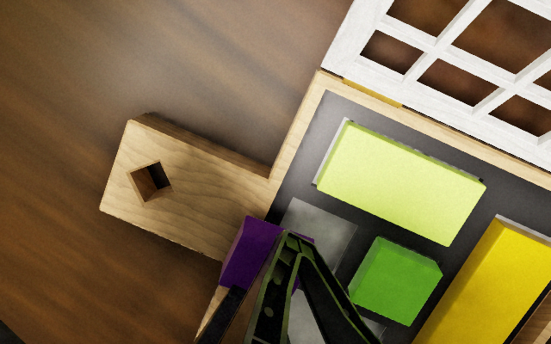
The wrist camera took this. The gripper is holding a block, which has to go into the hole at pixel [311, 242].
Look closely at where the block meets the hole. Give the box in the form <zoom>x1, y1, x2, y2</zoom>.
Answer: <zoom>180, 94, 430, 344</zoom>
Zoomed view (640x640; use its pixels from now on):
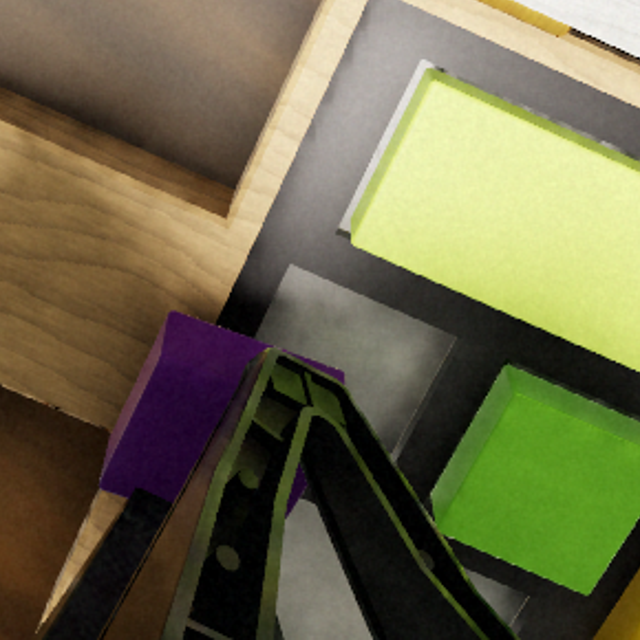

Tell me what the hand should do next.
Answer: Swing the block's tail end 2° left and 14° towards the camera, pivoting on its leading end. Shift the block 17 mm right. Then guide it straight in.

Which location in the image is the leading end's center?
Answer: (224, 404)

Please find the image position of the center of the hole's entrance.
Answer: (336, 379)

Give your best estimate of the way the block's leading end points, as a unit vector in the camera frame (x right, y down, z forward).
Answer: [0.06, -0.52, 0.85]

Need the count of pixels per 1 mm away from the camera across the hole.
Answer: 5.7

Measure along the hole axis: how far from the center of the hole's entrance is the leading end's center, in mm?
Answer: 14 mm

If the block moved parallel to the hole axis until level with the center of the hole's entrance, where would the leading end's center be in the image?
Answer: (232, 364)

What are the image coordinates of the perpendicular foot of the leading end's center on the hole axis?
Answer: (336, 420)
